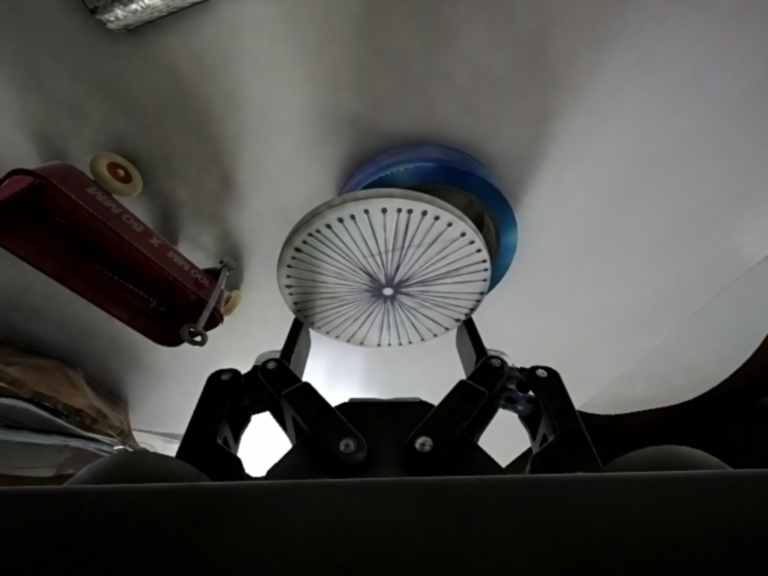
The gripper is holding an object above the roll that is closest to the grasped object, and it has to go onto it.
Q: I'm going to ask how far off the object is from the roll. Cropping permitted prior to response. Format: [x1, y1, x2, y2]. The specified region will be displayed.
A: [140, 110, 600, 570]
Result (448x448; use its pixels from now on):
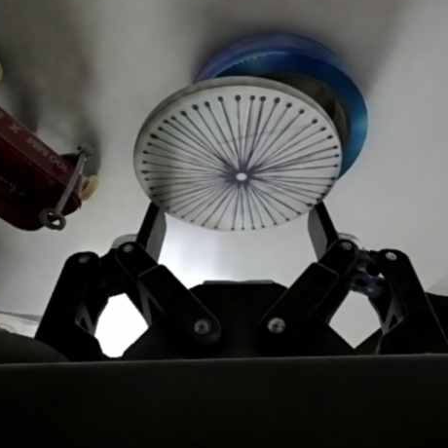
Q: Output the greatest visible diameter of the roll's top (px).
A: 188 px
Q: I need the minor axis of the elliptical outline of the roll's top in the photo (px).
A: 149 px
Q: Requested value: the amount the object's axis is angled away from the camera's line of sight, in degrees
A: 44.4°
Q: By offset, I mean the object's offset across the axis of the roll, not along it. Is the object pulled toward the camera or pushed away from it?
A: pushed
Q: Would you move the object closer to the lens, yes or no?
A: Yes
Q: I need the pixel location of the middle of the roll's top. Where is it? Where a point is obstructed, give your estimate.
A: [274, 142]
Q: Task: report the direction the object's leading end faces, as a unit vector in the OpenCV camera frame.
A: [-0.02, -0.72, 0.69]
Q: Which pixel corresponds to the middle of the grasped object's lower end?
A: [237, 163]
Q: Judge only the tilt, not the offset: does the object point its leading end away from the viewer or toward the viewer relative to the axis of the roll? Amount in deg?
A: toward, 3.8°
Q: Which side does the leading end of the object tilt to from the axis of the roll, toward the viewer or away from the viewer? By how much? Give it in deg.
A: toward, 3.8°
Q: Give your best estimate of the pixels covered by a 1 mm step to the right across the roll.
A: 1.9
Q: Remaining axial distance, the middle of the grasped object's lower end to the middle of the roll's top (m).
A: 0.0103 m
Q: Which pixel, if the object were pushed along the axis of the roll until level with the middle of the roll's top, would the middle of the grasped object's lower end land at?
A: [237, 151]
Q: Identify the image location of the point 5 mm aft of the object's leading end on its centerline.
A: [237, 170]
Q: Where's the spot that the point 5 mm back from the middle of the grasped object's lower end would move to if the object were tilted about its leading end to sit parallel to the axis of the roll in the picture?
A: [237, 170]
